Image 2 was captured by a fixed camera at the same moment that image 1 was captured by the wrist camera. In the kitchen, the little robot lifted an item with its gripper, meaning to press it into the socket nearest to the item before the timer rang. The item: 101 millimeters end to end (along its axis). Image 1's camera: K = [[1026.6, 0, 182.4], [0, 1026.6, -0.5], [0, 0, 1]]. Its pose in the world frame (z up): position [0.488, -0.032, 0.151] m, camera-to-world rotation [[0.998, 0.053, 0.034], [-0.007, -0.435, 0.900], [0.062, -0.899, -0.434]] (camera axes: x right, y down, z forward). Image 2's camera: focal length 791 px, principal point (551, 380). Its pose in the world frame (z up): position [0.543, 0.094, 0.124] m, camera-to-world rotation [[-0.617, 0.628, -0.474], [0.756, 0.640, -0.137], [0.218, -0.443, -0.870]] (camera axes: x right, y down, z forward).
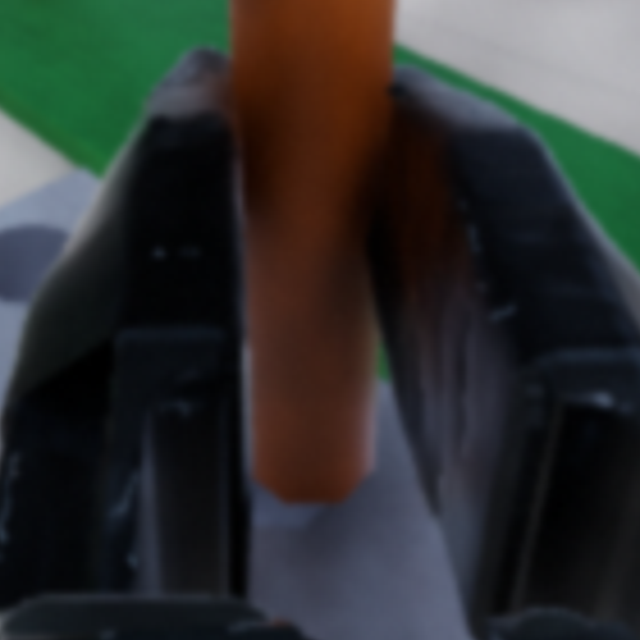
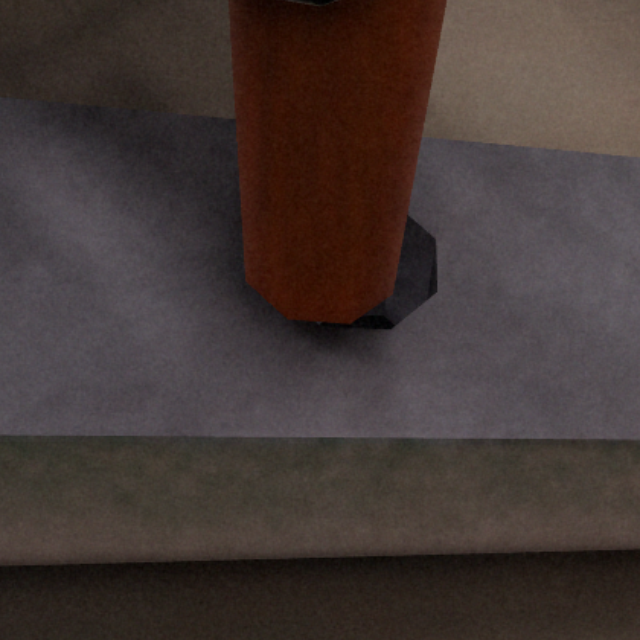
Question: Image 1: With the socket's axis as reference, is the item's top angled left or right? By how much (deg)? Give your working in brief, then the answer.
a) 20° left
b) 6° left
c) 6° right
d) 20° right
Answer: Lower end at (306, 450)
50 mm back along its center line: (309, 95)
If it were straight, that would be at (364, 91)
The difference has a component of 54.6 px left
At about 10.28 px/mm, that's 54.6 / 10.28 = 5.3 mm
Its top leans asin(5.3 / 50) = 6° that way, so its lower end points right
=> b
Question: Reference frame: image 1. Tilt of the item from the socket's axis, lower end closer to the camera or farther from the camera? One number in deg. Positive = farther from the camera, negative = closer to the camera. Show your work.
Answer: If it were straight, the item would be seen about 42° from end-on
It's seen about 40° from end-on
Its top leans 42 - 40 = 2° closer to the camera, so its lower end points farther from the camera
=> 2
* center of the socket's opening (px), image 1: (264, 460)
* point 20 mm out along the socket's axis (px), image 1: (281, 336)
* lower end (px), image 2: (322, 266)
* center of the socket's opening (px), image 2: (358, 260)
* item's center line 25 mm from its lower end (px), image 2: (334, 74)
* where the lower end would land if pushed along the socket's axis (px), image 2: (323, 281)
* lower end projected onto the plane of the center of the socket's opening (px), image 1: (304, 466)
